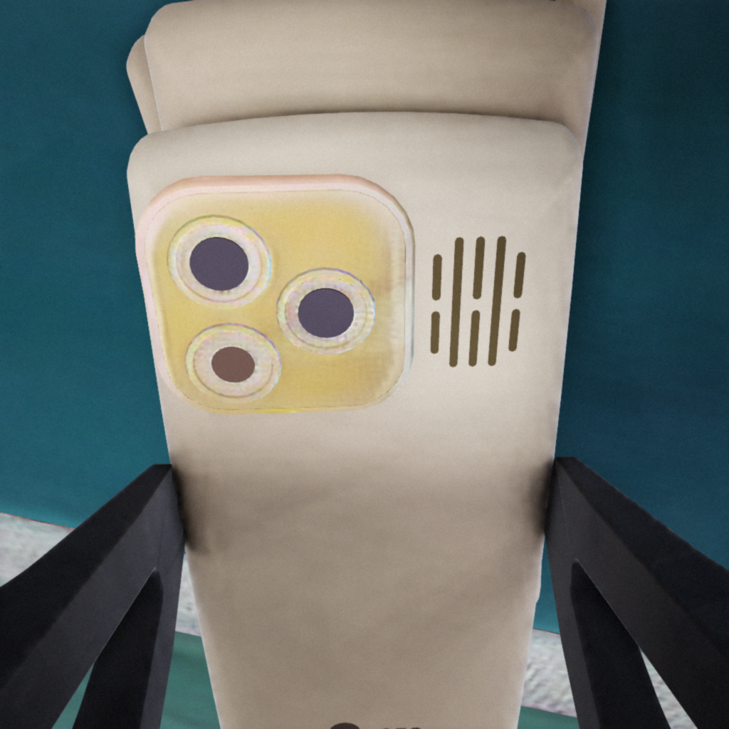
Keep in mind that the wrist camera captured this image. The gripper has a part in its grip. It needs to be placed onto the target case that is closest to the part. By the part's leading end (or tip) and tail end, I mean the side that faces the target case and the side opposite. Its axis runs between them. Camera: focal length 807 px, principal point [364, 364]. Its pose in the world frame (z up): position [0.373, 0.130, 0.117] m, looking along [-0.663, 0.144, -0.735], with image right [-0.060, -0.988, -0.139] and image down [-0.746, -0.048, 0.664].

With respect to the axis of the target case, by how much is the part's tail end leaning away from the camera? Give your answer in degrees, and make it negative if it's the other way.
-10
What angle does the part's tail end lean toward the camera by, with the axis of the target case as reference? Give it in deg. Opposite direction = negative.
+10
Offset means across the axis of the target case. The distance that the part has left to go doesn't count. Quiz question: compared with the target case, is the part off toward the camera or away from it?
Away from it
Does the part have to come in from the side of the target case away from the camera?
Yes
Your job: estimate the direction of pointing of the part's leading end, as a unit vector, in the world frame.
[-0.14, 0.17, -0.97]
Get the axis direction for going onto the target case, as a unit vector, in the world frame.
[0.00, 0.00, -1.00]
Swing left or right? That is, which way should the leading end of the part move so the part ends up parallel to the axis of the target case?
Right
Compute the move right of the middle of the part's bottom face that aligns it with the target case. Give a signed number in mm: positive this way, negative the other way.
-1.0
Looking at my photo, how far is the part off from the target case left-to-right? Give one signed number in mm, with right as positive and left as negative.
+1.0 mm
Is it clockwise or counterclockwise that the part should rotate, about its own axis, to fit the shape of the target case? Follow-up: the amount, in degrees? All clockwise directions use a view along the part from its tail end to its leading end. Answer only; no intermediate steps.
Counterclockwise, 2°
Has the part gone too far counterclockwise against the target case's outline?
No
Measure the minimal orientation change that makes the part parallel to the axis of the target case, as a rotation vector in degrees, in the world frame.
[-10, -8, 0]
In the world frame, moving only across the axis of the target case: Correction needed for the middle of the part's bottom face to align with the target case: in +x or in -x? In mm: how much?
+x, 8.0 mm
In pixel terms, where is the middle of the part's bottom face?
[364, 547]
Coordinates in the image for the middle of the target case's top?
[375, 446]
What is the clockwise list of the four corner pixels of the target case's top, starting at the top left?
[144, 59], [564, 57], [502, 657], [283, 636]
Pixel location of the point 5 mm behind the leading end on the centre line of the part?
[365, 571]
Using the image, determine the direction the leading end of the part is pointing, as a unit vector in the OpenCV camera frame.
[-0.02, -0.55, 0.84]
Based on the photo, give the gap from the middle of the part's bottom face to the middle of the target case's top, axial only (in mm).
14.3 mm
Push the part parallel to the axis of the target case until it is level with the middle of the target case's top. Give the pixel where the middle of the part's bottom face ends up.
[376, 477]
